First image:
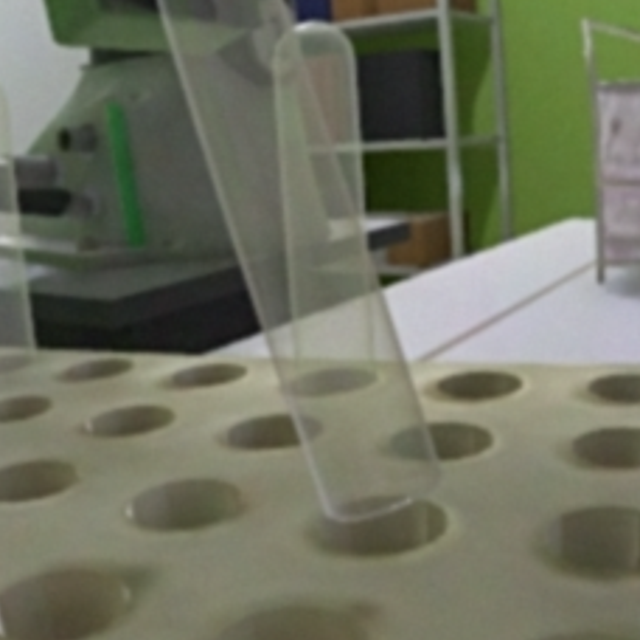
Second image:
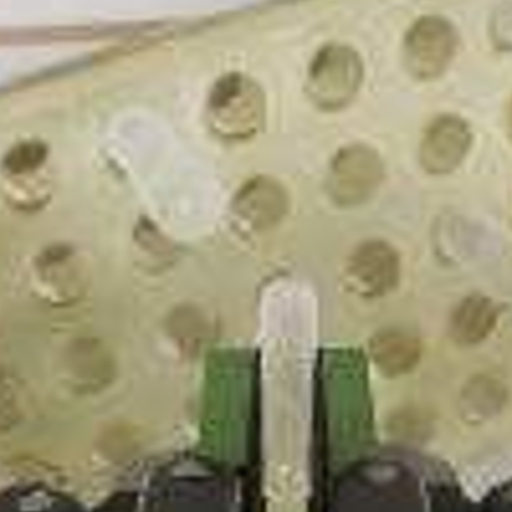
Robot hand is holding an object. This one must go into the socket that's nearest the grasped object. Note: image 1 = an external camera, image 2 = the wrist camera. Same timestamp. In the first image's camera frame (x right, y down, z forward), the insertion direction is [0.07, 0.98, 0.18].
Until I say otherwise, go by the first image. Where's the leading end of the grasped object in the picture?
[385, 497]

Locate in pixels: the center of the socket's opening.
[383, 523]

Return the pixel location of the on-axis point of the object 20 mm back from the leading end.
[315, 290]

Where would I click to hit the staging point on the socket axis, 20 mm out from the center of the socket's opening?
[371, 313]

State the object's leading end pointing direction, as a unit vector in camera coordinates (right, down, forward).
[0.32, 0.95, 0.00]

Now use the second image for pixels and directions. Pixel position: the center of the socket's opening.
[283, 297]

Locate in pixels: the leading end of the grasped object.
[288, 302]

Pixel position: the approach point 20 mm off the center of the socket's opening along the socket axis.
[314, 335]

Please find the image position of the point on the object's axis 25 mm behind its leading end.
[287, 353]

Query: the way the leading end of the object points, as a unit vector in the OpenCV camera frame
[0.03, -0.34, 0.94]

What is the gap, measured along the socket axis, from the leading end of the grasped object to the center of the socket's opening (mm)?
2.7

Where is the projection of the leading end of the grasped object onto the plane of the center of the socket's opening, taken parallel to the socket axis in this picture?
[284, 297]

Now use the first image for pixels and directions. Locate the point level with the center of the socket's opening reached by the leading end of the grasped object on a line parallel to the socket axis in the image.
[386, 523]

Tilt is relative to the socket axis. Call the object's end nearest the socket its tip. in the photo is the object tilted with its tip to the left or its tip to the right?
right

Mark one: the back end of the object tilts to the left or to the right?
left

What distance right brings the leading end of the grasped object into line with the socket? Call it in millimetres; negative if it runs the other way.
-0.3

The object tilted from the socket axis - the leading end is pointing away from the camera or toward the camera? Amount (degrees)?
10° toward
